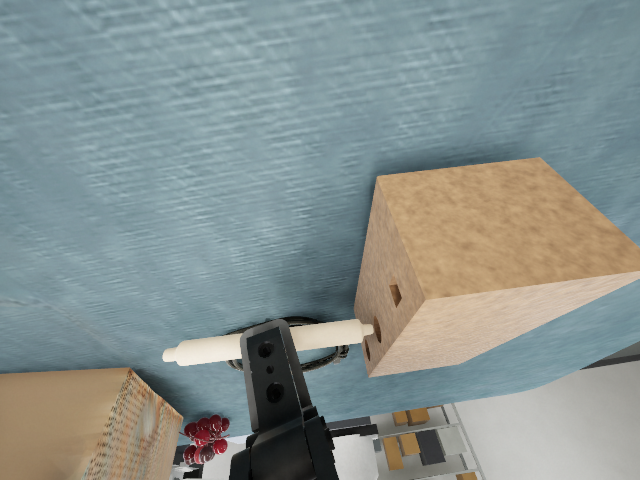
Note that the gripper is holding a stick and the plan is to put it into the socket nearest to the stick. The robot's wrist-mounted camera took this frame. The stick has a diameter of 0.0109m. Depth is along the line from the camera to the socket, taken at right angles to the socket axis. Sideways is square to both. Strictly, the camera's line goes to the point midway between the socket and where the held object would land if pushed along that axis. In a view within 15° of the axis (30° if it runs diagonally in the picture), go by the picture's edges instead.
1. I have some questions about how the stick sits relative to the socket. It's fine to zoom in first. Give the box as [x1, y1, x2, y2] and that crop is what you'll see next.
[290, 250, 410, 370]
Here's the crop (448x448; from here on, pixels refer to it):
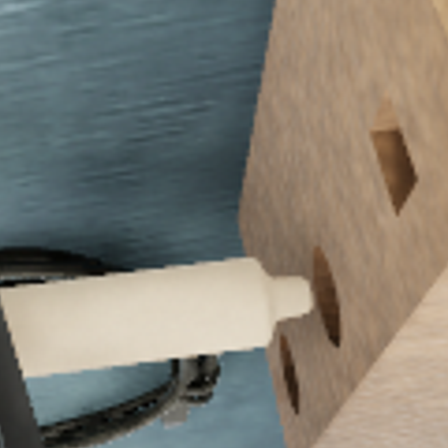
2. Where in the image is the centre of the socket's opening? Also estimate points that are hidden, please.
(326, 295)
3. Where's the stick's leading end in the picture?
(309, 294)
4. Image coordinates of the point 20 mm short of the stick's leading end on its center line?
(157, 313)
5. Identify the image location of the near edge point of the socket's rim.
(337, 293)
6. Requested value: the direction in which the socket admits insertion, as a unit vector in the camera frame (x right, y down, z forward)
[0.99, -0.12, 0.04]
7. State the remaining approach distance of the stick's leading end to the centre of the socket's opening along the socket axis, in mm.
2 mm
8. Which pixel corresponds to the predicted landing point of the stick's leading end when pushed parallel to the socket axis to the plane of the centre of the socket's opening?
(323, 292)
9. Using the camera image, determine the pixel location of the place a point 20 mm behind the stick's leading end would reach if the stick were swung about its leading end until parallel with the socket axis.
(158, 315)
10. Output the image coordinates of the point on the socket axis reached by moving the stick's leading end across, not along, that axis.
(312, 297)
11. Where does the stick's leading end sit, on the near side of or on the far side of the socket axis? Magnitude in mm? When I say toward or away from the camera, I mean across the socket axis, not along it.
Unclear from this view: somewhere between 2 mm to the near side and 8 mm to the far side. I'd look again from closer, or from another side.
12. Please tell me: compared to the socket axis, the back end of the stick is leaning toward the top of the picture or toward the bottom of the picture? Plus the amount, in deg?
1° up
